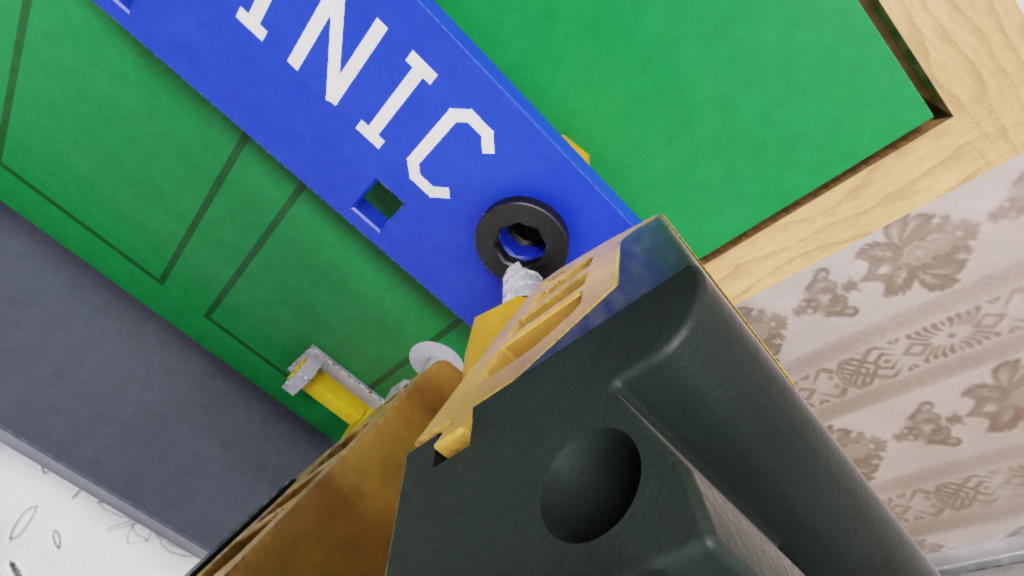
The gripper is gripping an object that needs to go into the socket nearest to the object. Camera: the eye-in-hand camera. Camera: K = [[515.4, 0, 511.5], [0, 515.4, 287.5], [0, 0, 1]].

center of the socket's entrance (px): (520, 246)
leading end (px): (522, 277)
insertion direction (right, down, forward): [0.23, -0.57, 0.79]
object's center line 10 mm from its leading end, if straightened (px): (513, 300)
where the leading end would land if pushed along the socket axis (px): (524, 272)
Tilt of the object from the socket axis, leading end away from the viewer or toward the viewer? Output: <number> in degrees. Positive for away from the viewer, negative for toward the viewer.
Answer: 8
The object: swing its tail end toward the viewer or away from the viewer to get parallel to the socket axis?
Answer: away
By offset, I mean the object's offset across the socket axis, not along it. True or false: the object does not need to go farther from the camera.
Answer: True
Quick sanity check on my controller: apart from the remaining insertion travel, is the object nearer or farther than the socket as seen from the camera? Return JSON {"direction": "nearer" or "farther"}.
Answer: {"direction": "farther"}
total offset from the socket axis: 8 mm
